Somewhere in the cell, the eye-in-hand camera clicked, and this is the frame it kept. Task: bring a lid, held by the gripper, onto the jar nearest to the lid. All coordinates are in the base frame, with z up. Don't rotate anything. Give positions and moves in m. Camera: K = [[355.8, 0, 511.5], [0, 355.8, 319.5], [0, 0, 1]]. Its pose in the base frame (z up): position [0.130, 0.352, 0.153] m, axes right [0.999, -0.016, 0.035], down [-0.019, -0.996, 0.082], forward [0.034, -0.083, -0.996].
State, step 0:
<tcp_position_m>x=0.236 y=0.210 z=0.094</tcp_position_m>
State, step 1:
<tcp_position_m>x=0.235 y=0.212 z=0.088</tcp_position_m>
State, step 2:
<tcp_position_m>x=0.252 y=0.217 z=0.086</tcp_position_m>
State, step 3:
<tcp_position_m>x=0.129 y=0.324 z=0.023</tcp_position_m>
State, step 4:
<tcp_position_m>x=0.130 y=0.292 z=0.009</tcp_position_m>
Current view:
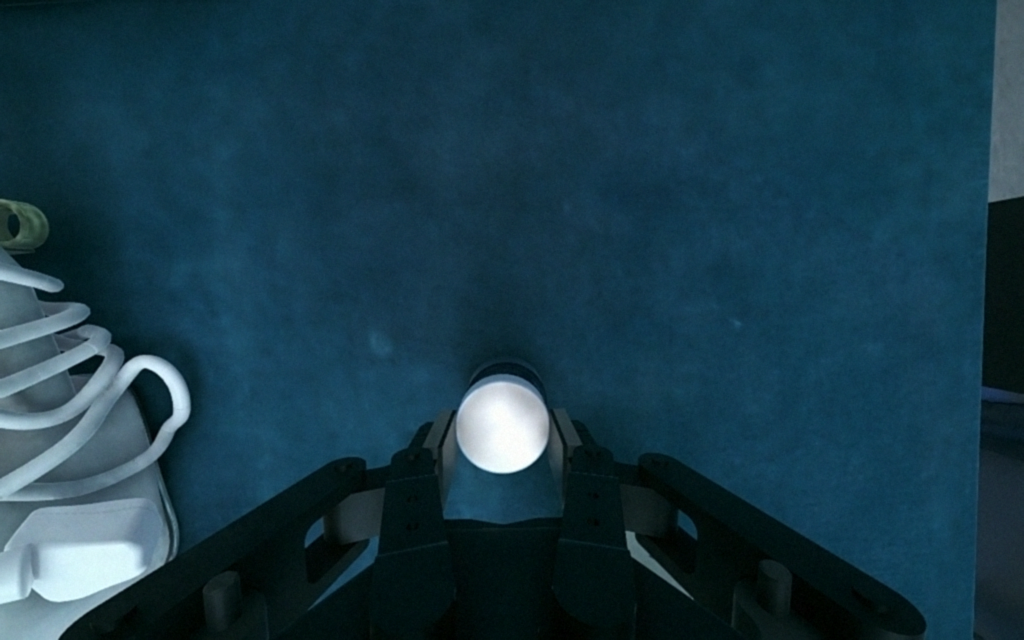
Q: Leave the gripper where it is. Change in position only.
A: x=0.000 y=0.000 z=0.000

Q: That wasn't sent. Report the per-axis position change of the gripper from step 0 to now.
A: x=-0.106 y=0.082 z=-0.085

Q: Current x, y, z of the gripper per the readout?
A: x=0.130 y=0.292 z=0.009
